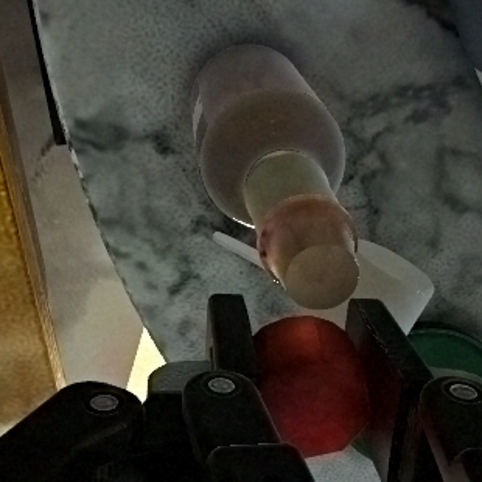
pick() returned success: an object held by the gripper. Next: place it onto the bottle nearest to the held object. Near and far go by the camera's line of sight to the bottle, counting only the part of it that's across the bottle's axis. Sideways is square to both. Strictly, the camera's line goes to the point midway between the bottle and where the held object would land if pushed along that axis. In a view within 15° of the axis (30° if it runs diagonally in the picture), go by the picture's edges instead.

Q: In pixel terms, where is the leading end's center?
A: x=297, y=364

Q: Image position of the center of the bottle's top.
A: x=322, y=278

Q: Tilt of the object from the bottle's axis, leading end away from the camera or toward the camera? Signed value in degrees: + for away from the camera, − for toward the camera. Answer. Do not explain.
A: -6

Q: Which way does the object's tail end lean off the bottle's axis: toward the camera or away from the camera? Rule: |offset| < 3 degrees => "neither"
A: Away

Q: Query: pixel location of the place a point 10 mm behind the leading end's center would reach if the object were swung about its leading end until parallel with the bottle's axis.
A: x=305, y=393

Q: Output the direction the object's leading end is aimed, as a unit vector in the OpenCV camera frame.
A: [0.00, -0.51, 0.86]

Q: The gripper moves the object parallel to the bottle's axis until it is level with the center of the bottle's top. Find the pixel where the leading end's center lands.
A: x=275, y=289

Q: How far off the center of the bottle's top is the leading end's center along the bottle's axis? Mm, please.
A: 32.4 mm
